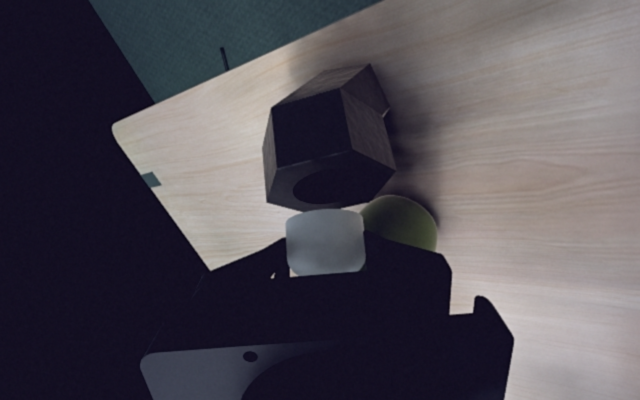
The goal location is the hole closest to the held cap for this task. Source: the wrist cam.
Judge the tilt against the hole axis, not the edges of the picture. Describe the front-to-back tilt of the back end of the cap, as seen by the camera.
Leaning away from the camera
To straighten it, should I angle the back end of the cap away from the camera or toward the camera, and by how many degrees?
Toward the camera, 4 degrees
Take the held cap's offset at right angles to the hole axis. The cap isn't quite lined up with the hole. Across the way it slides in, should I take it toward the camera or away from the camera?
away
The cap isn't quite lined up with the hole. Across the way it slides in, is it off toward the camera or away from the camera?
toward
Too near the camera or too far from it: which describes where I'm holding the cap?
Too near the camera.
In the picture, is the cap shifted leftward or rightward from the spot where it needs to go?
It's shifted leftward.
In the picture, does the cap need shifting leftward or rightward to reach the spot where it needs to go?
It needs shifting rightward.
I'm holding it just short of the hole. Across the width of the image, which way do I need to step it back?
To the right.
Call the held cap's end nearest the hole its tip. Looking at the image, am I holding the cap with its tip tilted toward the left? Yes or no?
No
